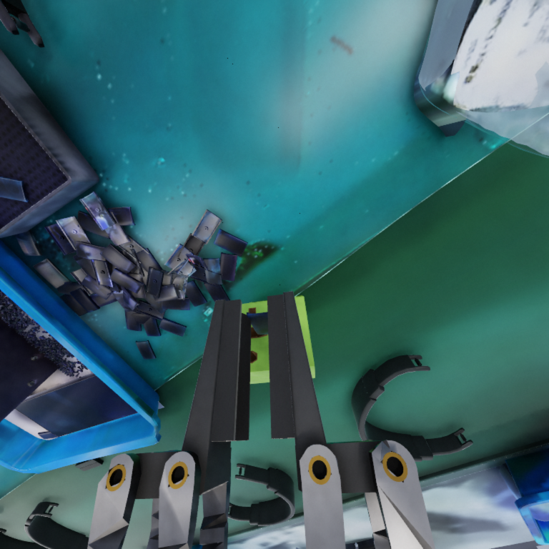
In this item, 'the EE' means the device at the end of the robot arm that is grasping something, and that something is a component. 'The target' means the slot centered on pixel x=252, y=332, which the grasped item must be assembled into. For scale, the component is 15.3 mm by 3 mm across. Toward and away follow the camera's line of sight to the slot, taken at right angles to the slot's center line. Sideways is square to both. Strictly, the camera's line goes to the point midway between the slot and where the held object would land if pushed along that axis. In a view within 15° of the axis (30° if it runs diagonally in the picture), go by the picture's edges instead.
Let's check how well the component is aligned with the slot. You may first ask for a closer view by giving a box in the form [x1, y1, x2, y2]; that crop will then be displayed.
[230, 280, 360, 410]
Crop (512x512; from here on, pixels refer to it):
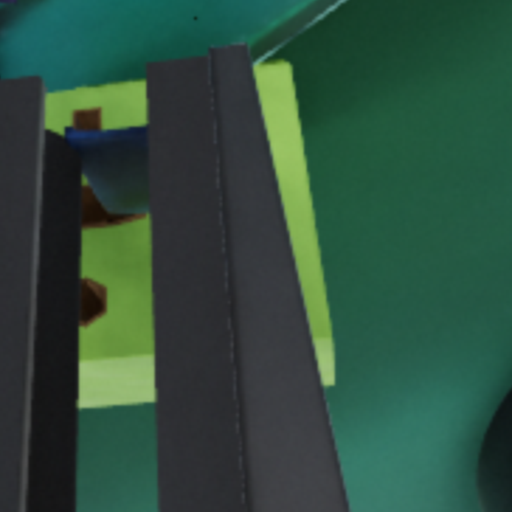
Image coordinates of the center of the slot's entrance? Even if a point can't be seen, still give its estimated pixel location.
(86, 206)
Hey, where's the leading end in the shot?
(154, 205)
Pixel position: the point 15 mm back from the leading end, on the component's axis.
(137, 167)
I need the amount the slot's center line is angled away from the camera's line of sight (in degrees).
26
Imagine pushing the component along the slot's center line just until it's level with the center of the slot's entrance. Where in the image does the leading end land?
(169, 237)
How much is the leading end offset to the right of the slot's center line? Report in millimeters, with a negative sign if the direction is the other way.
10
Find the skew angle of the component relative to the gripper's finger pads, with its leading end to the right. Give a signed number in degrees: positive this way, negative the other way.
-1
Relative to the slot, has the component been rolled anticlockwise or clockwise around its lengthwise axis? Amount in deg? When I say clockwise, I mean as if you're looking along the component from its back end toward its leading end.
0 degrees
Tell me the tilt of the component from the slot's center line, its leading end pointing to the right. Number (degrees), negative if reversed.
0
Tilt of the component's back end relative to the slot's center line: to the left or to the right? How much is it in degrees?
0 degrees
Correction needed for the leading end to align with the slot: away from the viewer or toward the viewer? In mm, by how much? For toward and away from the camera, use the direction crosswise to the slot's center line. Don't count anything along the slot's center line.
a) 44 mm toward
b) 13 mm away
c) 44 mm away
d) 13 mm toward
b
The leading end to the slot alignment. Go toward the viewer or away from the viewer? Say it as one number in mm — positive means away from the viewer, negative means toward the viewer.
13
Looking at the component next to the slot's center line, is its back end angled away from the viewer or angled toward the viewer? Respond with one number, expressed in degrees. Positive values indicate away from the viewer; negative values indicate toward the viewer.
0
